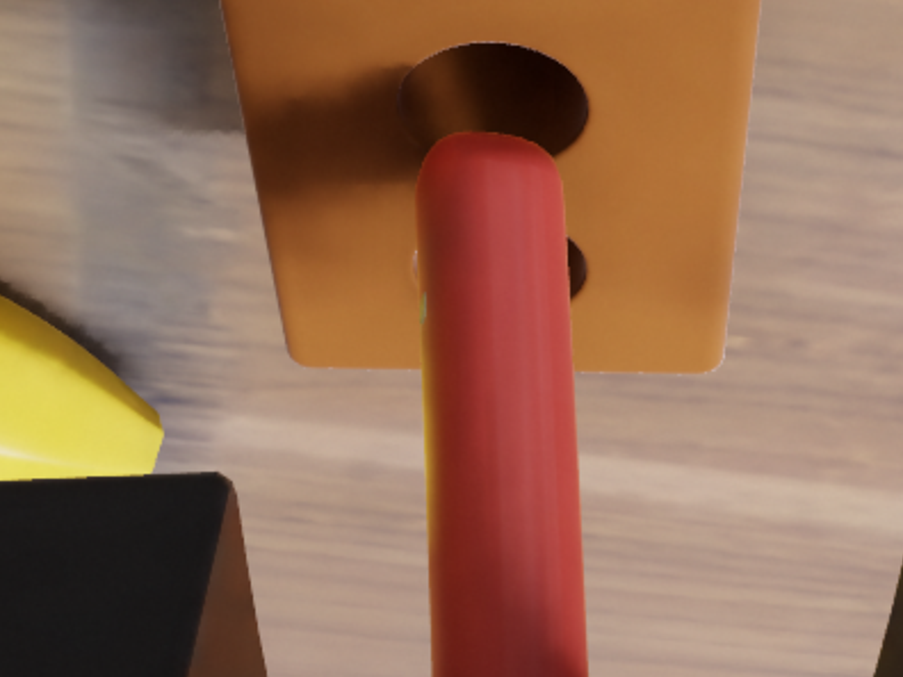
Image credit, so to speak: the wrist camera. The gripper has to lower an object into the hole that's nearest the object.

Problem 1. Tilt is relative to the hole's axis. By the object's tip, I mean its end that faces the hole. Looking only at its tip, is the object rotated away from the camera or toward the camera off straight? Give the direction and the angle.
Toward the camera, 15°

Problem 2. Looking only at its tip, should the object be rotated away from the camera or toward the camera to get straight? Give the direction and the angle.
Away from the camera, 15°
